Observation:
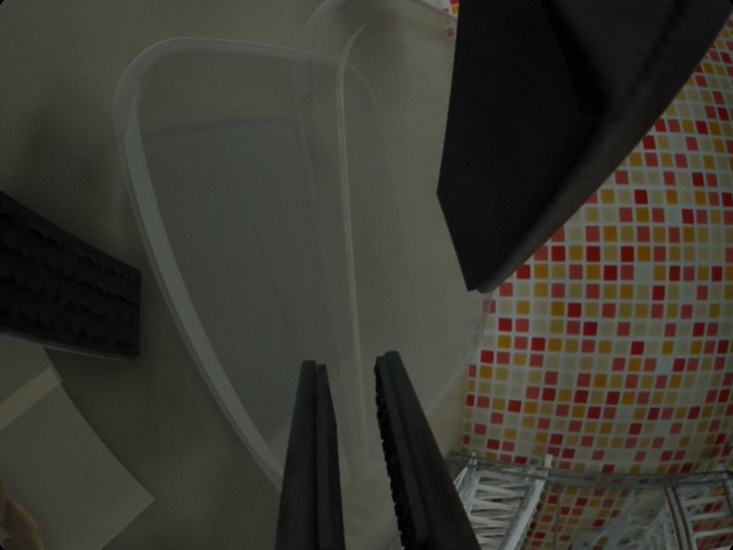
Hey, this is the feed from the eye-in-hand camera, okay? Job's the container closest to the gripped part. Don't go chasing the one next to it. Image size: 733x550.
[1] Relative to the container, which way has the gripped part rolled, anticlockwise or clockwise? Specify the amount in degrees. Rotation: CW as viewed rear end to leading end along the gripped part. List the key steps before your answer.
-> Across its leading end, its midline runs from [426, 410] to [456, 23]
Matched to the container, that would run from [421, 416] to [463, 27]
So it's rolled about 3° anticlockwise
Answer: Anticlockwise, 3 degrees
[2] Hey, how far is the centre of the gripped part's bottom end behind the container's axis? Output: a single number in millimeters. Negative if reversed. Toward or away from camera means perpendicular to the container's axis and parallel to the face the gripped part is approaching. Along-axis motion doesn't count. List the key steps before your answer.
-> Leading end at [446, 276], container at [337, 277]
Gap along the axis ≈ 32.5 mm
Pushed straight on, it lands at [371, 275]
Its miss has a component of 33.4 px away from the viewer
Scale that way ≈ 1.49 px/mm
Offset = 33.4 / 1.49 = 22.4 mm
Answer: +22.4
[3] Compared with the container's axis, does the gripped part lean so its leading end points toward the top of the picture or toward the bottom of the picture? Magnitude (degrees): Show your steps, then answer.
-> Leading end at [446, 276]
10 mm back along its center line: [470, 285]
If it were straight, that would be at [472, 277]
The difference has a component of 8.7 px toward the bottom of the picture
At about 2.82 px/mm, that's 8.7 / 2.82 = 3.1 mm
Its rear end leans asin(3.1 / 10) = 18° that way, so its leading end points toward the top of the picture
Answer: Up, 18 degrees
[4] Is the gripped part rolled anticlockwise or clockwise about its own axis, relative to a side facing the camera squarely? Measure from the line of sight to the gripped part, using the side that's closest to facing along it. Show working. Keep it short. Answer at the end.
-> Across its leading end, its midline runs from [426, 410] to [456, 23]
Square to the camera, that would run from [368, 462] to [503, 83]
So it's rolled about 34° anticlockwise
Answer: Anticlockwise
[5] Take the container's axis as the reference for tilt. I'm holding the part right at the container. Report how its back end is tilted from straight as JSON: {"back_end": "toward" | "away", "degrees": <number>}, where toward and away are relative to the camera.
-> {"back_end": "toward", "degrees": 3}
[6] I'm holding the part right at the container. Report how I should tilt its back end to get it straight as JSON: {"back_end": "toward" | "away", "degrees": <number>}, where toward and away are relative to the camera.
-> {"back_end": "away", "degrees": 3}
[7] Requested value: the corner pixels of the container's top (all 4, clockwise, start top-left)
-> [107, 36], [368, 64], [427, 363], [313, 528]
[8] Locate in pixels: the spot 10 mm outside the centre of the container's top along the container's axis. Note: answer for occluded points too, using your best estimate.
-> [361, 277]
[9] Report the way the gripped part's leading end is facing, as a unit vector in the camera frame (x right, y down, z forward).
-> [-0.76, -0.31, 0.56]
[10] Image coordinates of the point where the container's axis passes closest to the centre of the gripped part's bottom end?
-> [422, 278]
